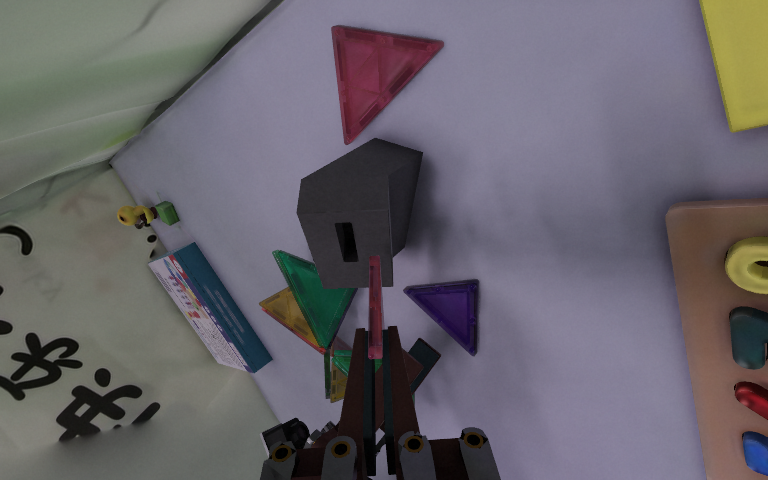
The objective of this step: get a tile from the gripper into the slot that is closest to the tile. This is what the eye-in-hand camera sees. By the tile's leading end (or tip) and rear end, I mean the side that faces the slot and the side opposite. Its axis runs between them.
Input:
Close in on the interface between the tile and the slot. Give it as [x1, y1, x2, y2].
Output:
[260, 180, 470, 390]
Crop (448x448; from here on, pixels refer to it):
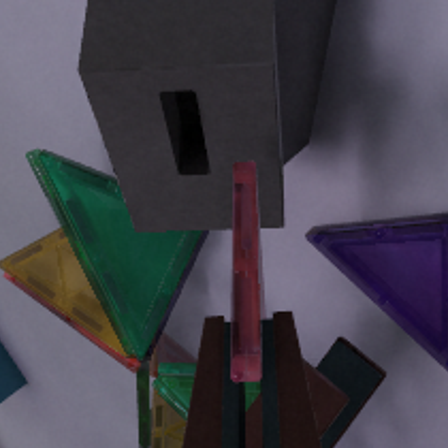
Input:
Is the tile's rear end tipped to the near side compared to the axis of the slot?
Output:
No
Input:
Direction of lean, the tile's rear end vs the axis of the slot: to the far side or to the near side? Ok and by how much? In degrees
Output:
Far side, 21.6 deg
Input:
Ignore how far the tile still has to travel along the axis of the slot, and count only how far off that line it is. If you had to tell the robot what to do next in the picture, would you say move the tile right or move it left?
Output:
I'd say move it left.
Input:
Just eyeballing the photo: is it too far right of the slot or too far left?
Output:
It's too far right.
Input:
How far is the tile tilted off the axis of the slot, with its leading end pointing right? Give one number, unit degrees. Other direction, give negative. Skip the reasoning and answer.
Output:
-3.8
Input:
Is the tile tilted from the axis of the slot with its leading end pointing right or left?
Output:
Left
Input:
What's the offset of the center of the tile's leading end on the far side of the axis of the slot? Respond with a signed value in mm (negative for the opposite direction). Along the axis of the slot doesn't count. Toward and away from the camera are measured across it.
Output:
-3
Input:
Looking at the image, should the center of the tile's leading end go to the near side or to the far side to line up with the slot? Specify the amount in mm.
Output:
Far side, 3 mm
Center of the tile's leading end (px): (244, 161)
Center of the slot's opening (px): (186, 135)
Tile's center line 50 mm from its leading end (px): (253, 359)
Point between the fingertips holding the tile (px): (251, 360)
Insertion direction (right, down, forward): [-0.01, -0.82, 0.57]
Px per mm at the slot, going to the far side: 2.1
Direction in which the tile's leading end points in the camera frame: [-0.05, -0.97, 0.22]
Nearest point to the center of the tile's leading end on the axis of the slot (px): (184, 166)
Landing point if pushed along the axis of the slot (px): (244, 130)
